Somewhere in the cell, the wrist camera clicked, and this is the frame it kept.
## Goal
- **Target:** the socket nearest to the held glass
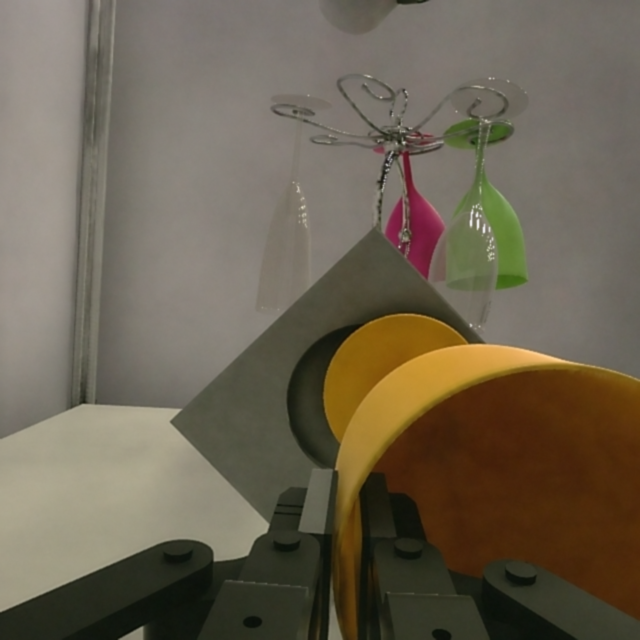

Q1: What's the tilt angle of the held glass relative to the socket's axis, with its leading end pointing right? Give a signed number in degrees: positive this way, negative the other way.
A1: +1
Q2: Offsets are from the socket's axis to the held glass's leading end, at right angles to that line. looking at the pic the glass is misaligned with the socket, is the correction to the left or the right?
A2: to the left
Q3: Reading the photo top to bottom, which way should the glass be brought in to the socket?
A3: Toward the bottom
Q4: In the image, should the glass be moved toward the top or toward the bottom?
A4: Bottom
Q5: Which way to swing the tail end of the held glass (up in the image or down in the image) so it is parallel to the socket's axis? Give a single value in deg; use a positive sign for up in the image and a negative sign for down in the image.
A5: +4
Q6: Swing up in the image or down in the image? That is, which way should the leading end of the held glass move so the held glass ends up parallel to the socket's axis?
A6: Down
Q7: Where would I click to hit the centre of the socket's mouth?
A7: [365, 402]
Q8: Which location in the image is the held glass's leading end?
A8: [404, 394]
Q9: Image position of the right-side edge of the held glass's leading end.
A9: [484, 394]
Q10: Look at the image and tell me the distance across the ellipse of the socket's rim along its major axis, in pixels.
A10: 158 px
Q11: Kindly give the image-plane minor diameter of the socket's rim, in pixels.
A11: 156 px
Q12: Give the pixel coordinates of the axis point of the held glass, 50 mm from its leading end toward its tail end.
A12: [426, 421]
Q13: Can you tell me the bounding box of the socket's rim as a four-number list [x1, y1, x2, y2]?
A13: [286, 323, 443, 481]
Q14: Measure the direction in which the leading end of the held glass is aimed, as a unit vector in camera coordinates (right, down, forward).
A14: [-0.03, -0.09, 1.00]
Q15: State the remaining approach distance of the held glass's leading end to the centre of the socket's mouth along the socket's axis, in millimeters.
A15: Can't tell exactly when looking along the axis: about 0 to 13 mm. A side view would help.
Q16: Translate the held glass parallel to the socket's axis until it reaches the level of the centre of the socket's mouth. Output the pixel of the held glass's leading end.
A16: [401, 391]
